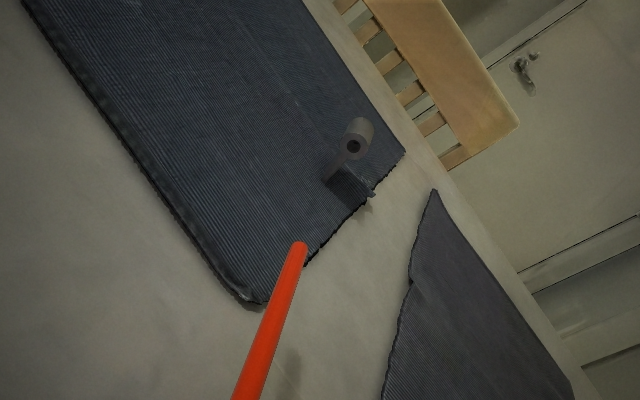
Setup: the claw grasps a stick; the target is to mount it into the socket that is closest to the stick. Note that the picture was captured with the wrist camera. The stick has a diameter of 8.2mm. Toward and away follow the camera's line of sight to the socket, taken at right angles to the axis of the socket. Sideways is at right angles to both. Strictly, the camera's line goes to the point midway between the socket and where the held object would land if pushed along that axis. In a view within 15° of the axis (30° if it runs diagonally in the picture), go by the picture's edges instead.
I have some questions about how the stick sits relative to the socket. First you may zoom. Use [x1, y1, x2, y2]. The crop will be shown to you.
[220, 10, 490, 280]
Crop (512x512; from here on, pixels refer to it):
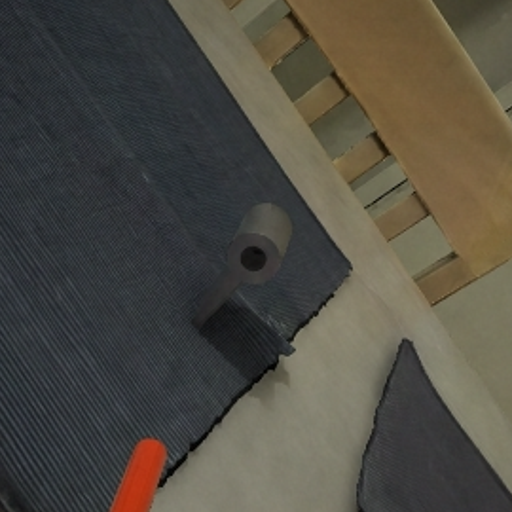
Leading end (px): (150, 452)
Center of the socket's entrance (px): (253, 258)
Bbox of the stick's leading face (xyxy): [134, 437, 167, 467]
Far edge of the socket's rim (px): (248, 270)
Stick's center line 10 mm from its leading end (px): (143, 473)
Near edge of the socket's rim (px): (258, 247)
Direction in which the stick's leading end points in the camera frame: [0.14, -0.40, 0.90]
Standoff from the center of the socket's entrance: 164.3 mm
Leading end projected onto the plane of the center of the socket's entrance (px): (252, 237)
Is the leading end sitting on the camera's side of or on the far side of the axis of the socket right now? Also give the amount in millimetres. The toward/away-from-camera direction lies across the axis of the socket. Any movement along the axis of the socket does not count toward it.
8.1 mm to the camera's side
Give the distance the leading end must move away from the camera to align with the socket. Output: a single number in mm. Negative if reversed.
8.1
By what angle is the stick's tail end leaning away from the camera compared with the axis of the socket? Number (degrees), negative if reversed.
-3
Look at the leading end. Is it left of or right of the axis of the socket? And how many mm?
3.7 mm left
